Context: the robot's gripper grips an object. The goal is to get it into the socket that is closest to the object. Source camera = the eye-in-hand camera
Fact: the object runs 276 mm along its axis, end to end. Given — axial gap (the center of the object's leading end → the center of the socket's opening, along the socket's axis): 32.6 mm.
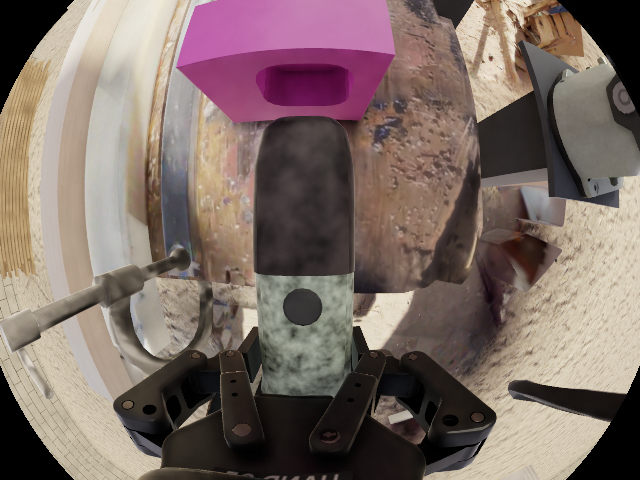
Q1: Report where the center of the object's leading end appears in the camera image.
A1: (305, 131)
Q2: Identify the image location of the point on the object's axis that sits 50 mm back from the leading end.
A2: (304, 207)
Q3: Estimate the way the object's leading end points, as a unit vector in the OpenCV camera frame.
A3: [0.00, -1.00, -0.02]
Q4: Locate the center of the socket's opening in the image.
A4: (305, 88)
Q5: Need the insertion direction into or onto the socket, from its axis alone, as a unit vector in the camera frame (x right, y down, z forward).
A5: [0.01, -0.99, -0.14]
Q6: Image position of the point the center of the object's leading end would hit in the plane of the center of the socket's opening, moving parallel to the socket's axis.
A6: (306, 87)
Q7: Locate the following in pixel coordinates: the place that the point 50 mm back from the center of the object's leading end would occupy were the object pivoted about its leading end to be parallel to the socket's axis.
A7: (304, 208)
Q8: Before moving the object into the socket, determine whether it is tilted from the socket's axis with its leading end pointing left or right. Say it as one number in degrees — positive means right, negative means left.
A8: 0
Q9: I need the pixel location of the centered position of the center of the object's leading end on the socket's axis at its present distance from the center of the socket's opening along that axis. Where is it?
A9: (304, 131)
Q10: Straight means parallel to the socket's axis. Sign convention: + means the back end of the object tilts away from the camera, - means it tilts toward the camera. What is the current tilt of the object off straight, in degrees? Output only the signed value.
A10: -7
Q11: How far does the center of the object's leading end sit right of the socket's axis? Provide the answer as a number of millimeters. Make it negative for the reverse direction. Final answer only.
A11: 0.7
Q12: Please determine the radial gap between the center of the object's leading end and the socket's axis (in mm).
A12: 1.1 mm
